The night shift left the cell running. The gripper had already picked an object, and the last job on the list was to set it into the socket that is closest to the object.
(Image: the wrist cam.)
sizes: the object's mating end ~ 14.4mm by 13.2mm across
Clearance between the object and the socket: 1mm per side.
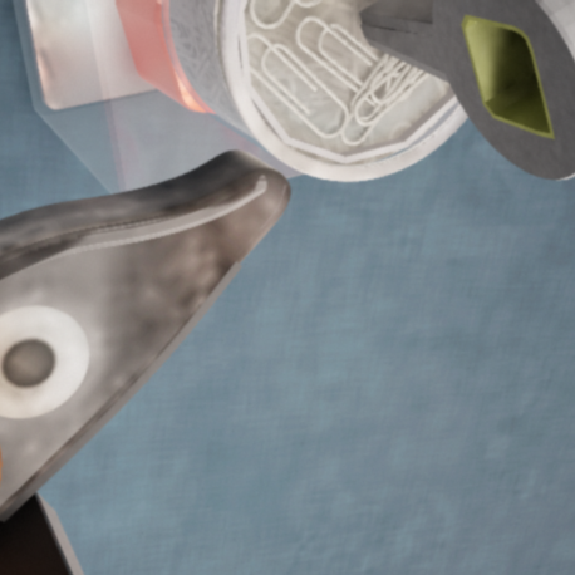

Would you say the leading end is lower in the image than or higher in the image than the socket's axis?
higher

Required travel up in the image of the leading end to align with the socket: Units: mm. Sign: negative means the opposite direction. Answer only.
-5.7

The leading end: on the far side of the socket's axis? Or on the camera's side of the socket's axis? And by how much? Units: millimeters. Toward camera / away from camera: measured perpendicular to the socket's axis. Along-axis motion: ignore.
far side, 0.3 mm

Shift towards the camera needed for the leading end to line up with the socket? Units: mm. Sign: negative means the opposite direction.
0.3

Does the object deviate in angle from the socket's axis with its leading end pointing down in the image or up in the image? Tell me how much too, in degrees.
up, 5 degrees

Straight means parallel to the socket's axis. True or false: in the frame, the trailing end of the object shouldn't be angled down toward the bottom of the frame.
True

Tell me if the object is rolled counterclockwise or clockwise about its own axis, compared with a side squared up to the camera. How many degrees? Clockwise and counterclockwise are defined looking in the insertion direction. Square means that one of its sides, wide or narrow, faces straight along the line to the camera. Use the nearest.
clockwise, 30 degrees

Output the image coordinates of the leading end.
(272, 169)

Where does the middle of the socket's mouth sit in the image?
(505, 76)

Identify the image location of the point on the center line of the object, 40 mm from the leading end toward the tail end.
(43, 334)

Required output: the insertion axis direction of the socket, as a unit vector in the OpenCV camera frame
[0.85, -0.52, 0.11]

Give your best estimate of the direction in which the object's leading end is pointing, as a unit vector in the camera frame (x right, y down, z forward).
[0.80, -0.59, 0.10]

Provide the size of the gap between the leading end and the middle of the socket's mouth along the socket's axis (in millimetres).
37.5 mm

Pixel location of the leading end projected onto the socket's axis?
(292, 203)

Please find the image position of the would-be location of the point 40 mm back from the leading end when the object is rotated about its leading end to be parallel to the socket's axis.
(29, 313)

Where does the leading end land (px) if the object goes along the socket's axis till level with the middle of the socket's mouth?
(485, 42)
